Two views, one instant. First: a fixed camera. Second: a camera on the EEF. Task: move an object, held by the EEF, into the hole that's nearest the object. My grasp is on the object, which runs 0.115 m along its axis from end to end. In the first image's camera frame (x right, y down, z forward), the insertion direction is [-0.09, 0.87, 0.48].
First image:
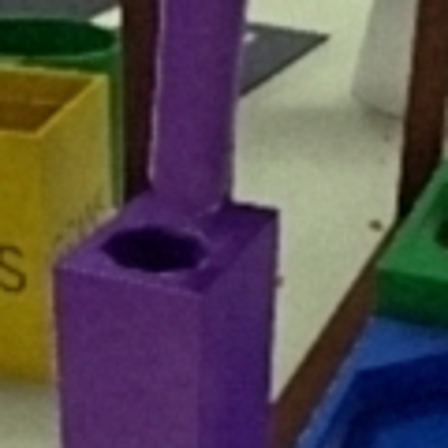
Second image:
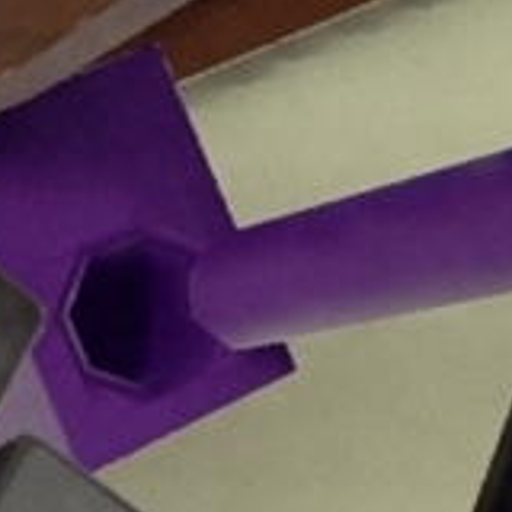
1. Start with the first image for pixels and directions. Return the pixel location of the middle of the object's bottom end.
(187, 204)

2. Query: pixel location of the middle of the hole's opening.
(158, 247)

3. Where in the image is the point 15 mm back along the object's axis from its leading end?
(197, 88)

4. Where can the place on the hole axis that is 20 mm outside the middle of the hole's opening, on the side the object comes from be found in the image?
(157, 95)

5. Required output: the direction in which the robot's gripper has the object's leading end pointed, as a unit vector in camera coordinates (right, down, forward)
[-0.17, 0.84, 0.52]

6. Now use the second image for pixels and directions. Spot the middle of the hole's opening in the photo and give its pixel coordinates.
(145, 310)

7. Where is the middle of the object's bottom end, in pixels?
(229, 293)

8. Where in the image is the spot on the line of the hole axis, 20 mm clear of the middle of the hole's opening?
(227, 286)

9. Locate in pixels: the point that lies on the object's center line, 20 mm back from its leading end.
(343, 264)

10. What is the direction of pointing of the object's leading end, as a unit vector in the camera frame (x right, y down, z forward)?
[-0.56, 0.24, 0.79]

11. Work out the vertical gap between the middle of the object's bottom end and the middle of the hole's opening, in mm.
7.3

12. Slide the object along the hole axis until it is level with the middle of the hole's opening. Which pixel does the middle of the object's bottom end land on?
(199, 301)

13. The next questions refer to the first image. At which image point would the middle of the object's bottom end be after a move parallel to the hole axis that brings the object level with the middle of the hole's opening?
(186, 258)

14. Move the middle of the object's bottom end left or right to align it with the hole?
left

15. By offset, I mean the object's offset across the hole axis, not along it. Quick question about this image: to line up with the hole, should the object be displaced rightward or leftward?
It should be displaced leftward.

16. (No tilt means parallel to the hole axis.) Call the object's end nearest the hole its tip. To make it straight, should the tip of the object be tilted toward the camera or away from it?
The tip should be tilted 4° toward the camera.

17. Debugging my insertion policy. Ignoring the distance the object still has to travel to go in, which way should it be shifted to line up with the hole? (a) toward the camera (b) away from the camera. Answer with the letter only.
b
